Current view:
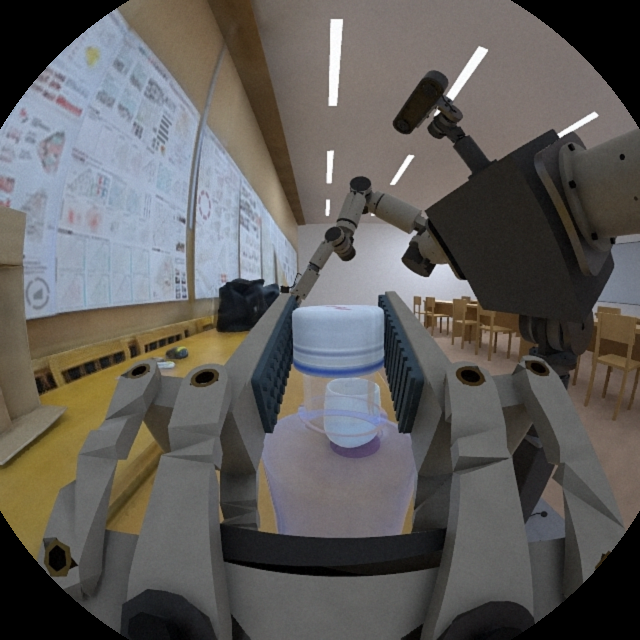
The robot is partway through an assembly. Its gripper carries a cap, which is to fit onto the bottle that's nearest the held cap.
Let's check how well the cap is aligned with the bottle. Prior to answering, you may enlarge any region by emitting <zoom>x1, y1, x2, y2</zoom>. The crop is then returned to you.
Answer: <zoom>260, 280, 400, 420</zoom>
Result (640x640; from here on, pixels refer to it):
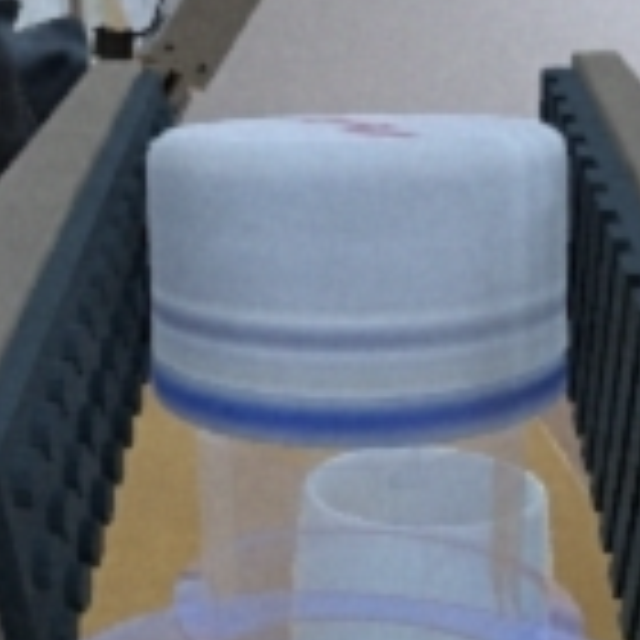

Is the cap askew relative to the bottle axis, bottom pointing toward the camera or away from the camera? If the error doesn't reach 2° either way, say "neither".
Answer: neither
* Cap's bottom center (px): x=360, y=381
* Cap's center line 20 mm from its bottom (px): x=356, y=136
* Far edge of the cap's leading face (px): x=359, y=331
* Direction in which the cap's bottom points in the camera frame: [0.03, 0.99, 0.12]
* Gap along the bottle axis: 3.5 mm
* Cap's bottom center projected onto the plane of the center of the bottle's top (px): x=360, y=421
